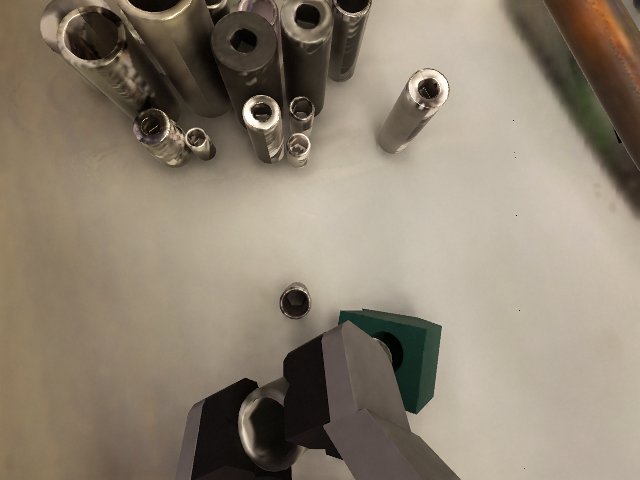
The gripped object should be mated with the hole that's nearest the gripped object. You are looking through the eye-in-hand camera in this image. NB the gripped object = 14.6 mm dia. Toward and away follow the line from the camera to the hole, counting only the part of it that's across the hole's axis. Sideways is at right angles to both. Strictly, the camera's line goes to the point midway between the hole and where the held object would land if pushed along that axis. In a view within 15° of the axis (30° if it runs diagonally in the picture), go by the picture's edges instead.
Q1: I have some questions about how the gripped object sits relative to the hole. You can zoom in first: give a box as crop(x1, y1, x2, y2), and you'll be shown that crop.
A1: crop(330, 290, 460, 420)
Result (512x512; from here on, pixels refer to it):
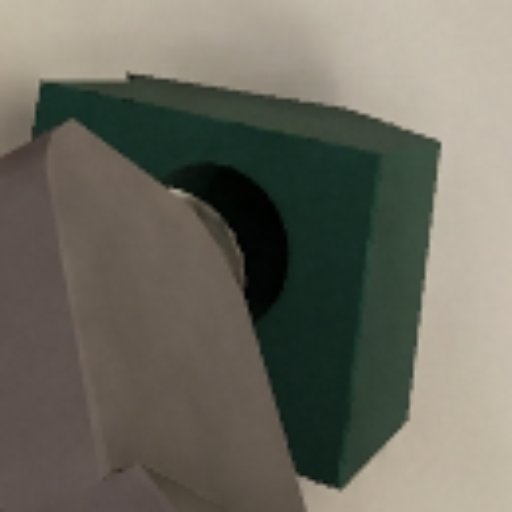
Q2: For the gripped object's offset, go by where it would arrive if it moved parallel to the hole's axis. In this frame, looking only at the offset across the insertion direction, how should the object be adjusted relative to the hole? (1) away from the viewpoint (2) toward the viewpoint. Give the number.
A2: 1
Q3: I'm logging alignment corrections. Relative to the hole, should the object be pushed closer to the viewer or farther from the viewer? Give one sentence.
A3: It should be pushed farther from the viewer.
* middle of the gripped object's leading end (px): (168, 269)
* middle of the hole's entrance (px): (209, 246)
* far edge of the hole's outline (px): (137, 270)
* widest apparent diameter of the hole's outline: 174 px
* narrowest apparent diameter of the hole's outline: 151 px
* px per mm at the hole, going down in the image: 10.1
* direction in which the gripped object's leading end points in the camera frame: [0.44, 0.11, 0.89]
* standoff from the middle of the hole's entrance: 23.7 mm
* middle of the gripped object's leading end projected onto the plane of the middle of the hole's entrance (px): (249, 242)
